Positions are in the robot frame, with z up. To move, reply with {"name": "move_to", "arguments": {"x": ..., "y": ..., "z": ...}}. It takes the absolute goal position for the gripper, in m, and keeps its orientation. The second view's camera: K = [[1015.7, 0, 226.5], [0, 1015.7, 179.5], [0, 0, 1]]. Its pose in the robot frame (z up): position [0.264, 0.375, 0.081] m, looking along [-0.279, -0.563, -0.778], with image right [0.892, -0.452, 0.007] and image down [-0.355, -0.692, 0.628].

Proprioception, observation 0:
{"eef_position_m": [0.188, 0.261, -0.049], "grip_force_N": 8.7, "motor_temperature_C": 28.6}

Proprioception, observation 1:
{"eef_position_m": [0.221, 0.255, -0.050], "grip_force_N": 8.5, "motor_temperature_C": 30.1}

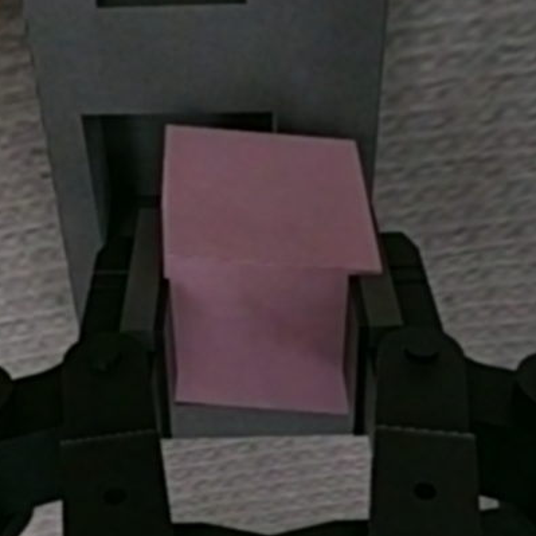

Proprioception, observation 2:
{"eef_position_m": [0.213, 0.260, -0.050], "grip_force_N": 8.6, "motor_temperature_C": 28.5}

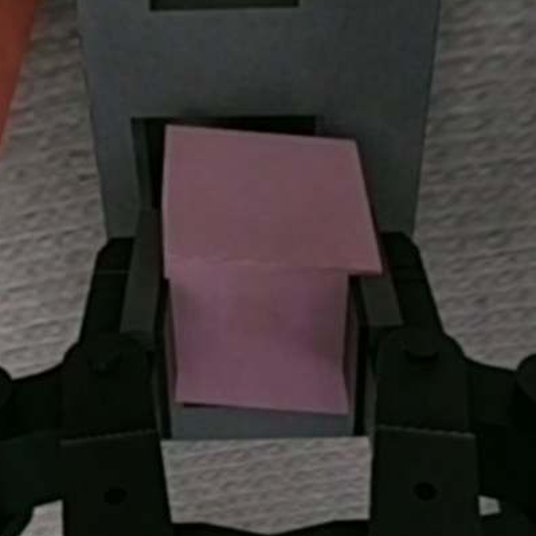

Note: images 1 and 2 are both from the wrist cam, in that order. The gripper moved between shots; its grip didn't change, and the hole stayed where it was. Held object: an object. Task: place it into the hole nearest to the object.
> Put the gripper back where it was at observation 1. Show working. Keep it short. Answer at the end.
Now at [0.213, 0.260, -0.050]
Move by [0.008, -0.005, 0.000]
x: 0.213 + 0.008 = 0.221
y: 0.260 - 0.005 = 0.255
z: -0.050 + 0.000 = -0.050
Answer: {"name": "move_to", "arguments": {"x": 0.221, "y": 0.255, "z": -0.050}}
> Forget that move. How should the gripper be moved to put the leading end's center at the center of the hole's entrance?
{"name": "move_to", "arguments": {"x": 0.208, "y": 0.259, "z": -0.058}}
